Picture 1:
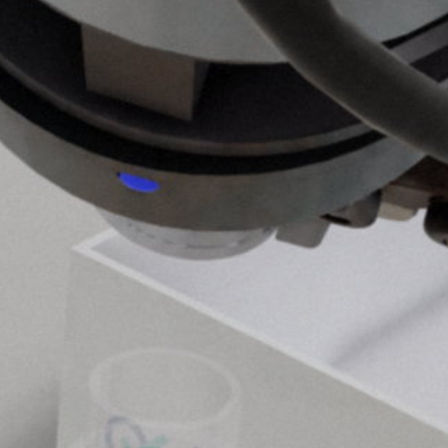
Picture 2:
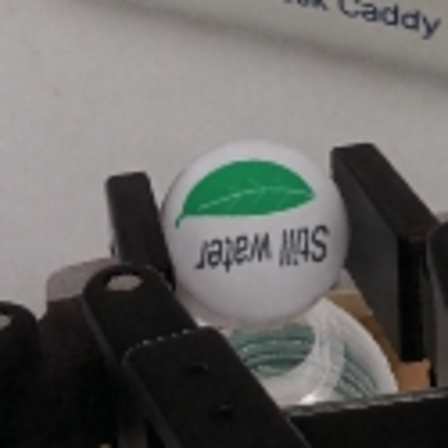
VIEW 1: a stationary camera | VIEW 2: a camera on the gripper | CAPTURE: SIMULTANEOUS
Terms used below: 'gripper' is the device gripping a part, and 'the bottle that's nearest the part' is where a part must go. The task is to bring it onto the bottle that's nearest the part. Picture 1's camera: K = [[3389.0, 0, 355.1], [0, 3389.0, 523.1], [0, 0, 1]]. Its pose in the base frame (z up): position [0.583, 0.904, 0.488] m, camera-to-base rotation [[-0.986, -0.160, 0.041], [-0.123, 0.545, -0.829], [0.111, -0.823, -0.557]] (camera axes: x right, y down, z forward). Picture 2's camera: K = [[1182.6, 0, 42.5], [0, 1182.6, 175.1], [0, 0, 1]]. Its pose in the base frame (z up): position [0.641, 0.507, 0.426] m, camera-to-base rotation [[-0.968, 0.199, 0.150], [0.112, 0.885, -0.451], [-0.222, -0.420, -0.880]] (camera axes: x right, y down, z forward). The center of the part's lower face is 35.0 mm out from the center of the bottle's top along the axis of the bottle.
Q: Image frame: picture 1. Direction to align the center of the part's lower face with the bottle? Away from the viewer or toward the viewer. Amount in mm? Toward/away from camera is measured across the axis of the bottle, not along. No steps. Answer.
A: Toward, 4.4 mm
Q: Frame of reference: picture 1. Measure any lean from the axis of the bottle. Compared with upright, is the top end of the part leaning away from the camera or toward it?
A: toward
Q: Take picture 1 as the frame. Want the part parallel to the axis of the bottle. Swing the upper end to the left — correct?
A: Yes
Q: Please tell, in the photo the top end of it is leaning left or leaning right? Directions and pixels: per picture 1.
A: right
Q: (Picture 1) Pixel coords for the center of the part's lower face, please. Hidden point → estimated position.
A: [185, 188]
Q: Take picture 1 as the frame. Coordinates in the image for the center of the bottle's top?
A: [165, 386]
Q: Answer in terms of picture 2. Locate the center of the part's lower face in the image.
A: [244, 242]
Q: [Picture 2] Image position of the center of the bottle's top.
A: [262, 325]
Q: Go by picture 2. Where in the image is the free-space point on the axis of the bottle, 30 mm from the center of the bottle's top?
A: [252, 274]
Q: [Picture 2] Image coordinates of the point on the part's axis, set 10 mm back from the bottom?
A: [251, 233]
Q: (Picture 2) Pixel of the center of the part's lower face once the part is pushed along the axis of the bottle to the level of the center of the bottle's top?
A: [257, 305]
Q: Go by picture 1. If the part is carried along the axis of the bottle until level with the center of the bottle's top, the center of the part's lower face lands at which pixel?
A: [168, 372]
